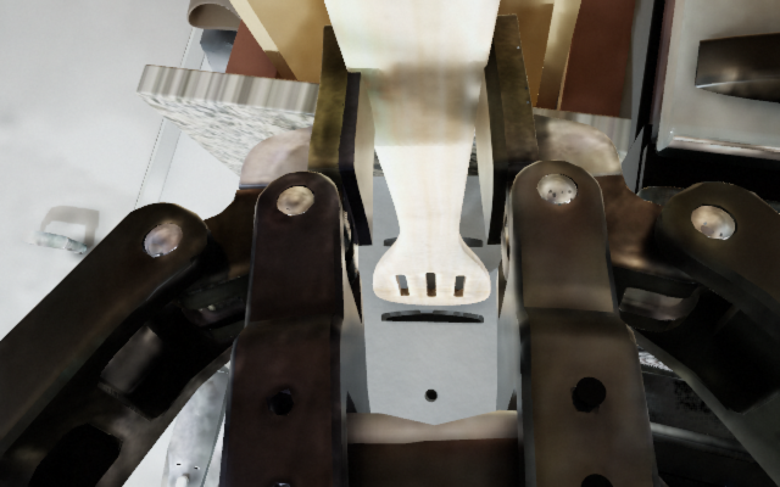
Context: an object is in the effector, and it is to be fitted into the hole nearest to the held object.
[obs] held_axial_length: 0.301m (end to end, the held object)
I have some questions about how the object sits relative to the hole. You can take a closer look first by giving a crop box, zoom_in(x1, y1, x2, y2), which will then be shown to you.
zoom_in(340, 150, 550, 360)
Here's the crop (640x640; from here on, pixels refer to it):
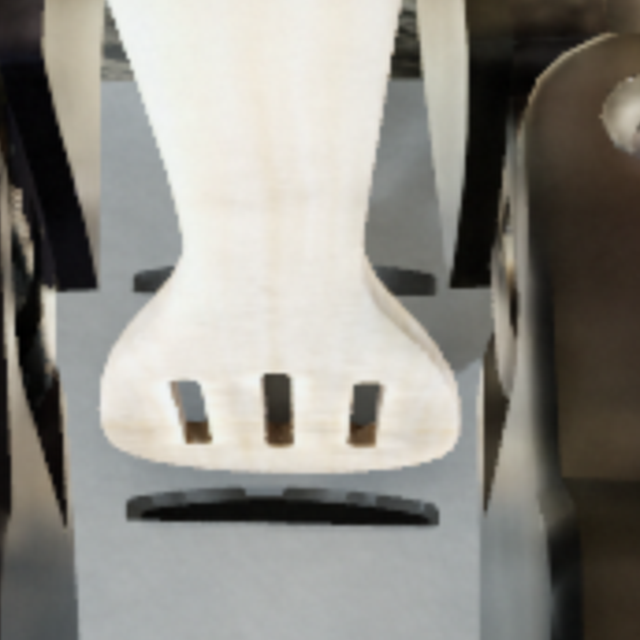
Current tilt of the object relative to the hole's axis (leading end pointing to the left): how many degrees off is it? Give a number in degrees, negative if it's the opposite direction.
1
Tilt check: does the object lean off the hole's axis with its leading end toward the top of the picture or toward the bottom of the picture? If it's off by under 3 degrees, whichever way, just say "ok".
down
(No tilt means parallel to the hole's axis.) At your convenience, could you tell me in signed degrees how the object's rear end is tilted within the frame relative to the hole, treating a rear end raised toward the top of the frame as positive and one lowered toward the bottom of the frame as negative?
+4°
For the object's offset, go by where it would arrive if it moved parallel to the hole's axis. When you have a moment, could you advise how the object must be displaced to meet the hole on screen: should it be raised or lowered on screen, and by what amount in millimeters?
Lowered, 7.5 mm
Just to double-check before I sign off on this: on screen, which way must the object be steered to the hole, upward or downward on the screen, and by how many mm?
Downward, 7.5 mm
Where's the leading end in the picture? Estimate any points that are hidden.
(280, 463)
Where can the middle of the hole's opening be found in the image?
(280, 505)
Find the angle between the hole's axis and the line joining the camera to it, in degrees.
5 degrees
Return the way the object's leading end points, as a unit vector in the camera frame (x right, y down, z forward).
[0.08, 0.29, 0.95]
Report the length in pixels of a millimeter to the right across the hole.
5.5
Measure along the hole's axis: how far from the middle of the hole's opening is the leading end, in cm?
Can't tell exactly from nearly end-on: roughly 0.00 to 1.20 cm. A look from the side would help.
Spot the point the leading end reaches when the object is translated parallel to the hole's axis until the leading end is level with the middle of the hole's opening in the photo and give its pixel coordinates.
(280, 464)
